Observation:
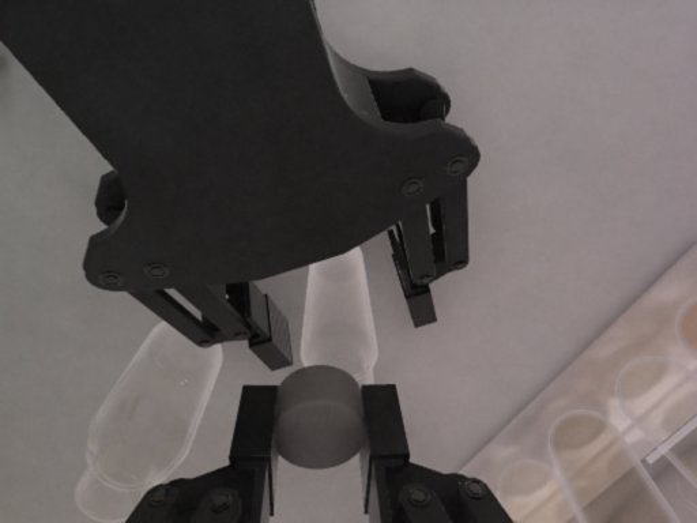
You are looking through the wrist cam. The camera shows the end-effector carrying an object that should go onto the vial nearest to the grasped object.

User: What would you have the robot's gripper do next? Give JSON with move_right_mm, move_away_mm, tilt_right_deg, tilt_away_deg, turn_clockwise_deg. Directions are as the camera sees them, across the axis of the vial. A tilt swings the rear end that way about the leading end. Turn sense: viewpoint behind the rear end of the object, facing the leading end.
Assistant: {"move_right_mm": 5.1, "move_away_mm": -2.2, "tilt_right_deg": -1, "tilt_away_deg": -4, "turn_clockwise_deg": 0}
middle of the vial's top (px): [340, 384]
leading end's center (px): [318, 397]
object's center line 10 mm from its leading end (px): [318, 430]
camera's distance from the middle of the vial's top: 11.7 cm
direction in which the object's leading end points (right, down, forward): [-0.05, -0.45, 0.89]
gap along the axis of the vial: 2 mm
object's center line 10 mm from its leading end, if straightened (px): [318, 427]
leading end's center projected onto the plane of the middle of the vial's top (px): [319, 392]
